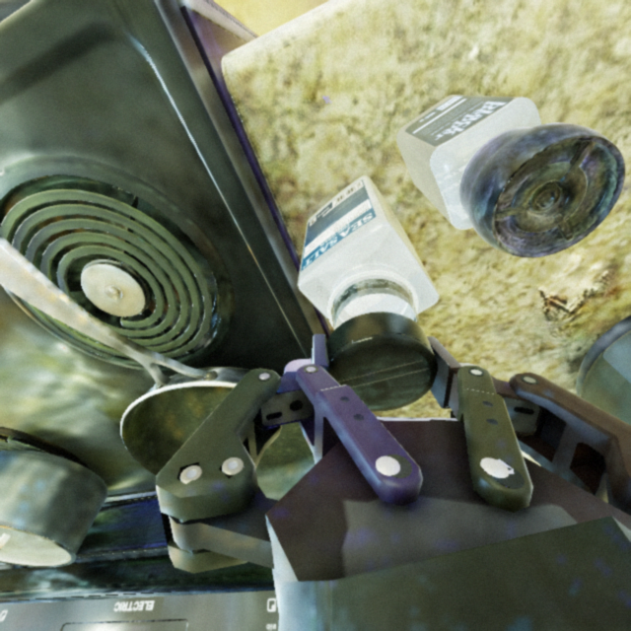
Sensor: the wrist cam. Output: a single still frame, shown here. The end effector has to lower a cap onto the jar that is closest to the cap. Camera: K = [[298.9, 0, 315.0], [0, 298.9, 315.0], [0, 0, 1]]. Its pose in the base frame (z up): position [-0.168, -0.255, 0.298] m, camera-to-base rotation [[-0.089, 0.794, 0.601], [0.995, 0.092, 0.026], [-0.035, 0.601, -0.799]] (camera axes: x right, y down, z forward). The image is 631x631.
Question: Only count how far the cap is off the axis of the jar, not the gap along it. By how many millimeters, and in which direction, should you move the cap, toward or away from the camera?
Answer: 2 mm toward the camera

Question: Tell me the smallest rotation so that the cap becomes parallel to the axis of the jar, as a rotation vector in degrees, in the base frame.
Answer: [1, 0, 0]

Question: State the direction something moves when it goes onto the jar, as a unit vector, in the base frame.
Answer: [0.00, 0.00, -1.00]

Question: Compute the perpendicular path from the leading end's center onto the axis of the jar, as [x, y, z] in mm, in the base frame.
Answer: [-3.1, 1.8, 0.0]

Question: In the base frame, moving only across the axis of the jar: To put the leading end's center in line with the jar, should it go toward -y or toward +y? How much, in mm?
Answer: 2 mm +y

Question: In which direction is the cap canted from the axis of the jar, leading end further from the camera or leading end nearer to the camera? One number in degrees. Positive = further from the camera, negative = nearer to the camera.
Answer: -1
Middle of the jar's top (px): (375, 326)
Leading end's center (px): (375, 351)
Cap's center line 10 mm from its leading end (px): (378, 365)
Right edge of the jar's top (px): (419, 319)
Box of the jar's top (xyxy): [333, 291, 419, 356]
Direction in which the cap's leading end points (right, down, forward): [0.02, -0.61, 0.80]
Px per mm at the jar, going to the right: 1.8
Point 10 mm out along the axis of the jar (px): (377, 338)

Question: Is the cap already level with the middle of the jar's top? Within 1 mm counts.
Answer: No
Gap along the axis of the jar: 18 mm
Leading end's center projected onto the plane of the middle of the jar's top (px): (371, 330)
